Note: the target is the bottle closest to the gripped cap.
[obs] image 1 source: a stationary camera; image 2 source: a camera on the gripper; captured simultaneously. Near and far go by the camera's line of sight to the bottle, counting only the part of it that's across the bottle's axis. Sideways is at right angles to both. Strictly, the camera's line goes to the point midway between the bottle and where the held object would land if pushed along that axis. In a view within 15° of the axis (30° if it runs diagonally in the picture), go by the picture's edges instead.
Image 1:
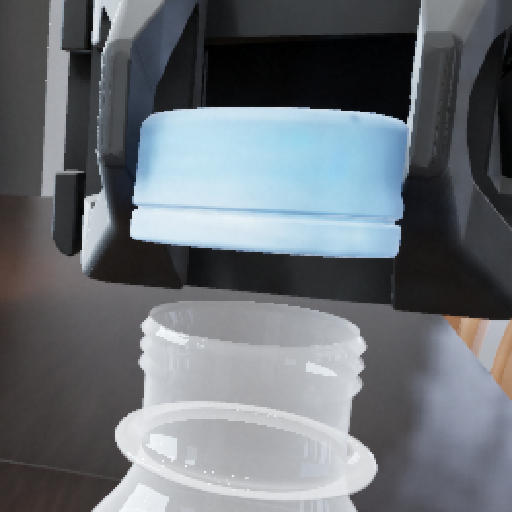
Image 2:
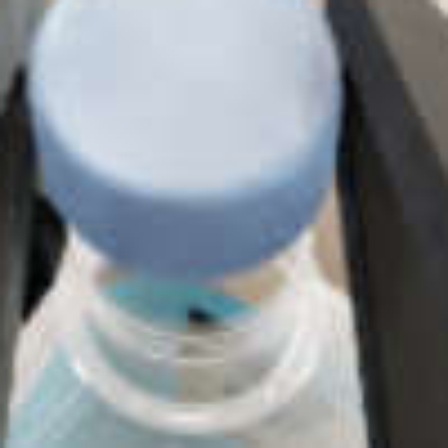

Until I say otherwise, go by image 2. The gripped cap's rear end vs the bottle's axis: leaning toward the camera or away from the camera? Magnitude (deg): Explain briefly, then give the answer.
If it were straight, the gripped cap would be seen about 36° from end-on
It's seen about 30° from end-on
Its rear end leans 36 - 30 = 6° toward the camera, so its leading end points away from the camera
Answer: Toward, 6 degrees
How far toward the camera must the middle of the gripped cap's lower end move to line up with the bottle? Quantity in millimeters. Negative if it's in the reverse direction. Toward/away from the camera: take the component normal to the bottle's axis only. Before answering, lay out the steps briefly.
Image 2: leading end at [184, 144], bottle at [187, 218]
Image 1: leading end at [257, 247], bottle at [250, 325]
Let g be the gap along the axis, d the offset away from image 2's camera, and s the offset to the right in image 2
s ≈ -0.2 mm
In image 2 it looks 7.5 mm out along the axis: 0.53 g + 0.85 d = 7.5
In image 1 it looks 9.7 mm out along the axis: 0.98 g - 0.21 d + 0.02 s = 9.7
Solving: g = 10.4 mm, d = 2.3 mm
Answer: 2.3
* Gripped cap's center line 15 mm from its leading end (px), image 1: [269, 125]
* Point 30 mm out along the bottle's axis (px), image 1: [271, 86]
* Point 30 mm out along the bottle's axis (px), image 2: [184, 39]
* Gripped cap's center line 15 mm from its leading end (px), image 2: [182, 63]
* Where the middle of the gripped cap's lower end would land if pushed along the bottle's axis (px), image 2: [185, 199]
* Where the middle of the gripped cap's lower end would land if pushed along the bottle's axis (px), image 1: [250, 328]
